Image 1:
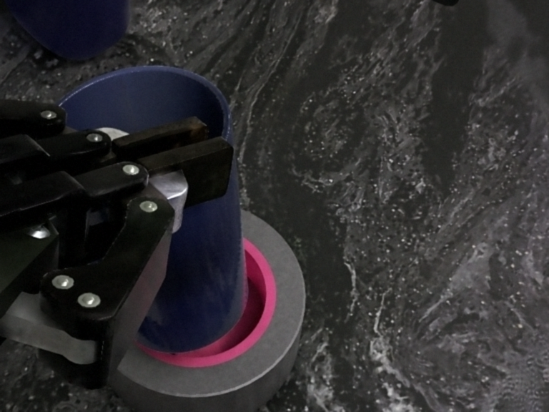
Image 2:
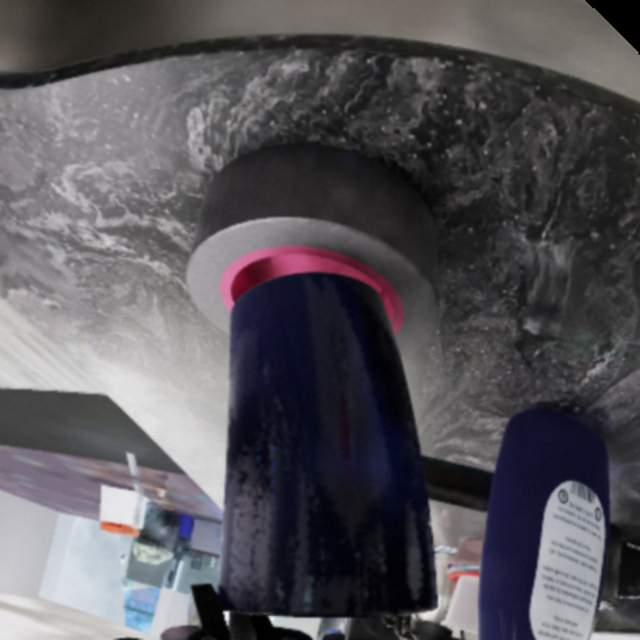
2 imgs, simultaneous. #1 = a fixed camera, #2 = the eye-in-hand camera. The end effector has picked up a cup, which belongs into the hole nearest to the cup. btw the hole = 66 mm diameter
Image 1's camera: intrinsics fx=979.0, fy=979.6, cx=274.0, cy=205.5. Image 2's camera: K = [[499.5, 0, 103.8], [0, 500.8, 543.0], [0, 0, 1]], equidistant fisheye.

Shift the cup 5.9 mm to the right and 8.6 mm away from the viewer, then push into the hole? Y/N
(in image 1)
No. Tilt the cup's rear end 9° to the right and 11° toward the viewer, pivoting on its leading end. Then make that move, and guide it straight in.

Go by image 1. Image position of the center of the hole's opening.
(196, 292)

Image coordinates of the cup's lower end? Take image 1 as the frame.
(184, 300)

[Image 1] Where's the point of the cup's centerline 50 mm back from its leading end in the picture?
(161, 228)

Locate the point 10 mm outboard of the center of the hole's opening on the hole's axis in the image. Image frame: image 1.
(196, 282)

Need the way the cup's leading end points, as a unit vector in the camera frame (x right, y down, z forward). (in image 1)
[0.12, 0.67, 0.73]

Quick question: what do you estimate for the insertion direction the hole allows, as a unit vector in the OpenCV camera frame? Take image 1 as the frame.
[-0.05, 0.53, 0.84]

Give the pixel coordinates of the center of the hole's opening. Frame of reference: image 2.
(311, 306)

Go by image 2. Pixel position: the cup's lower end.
(308, 312)

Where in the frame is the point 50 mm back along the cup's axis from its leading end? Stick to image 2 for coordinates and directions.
(322, 440)

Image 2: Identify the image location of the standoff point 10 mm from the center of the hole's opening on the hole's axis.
(308, 326)

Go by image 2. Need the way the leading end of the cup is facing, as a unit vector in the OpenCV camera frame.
[0.01, -1.00, 0.05]

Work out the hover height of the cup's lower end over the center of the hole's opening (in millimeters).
9.9 mm

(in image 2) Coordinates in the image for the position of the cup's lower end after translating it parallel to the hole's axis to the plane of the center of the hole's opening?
(310, 291)

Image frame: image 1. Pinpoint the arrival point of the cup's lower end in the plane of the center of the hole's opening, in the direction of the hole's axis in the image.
(184, 309)
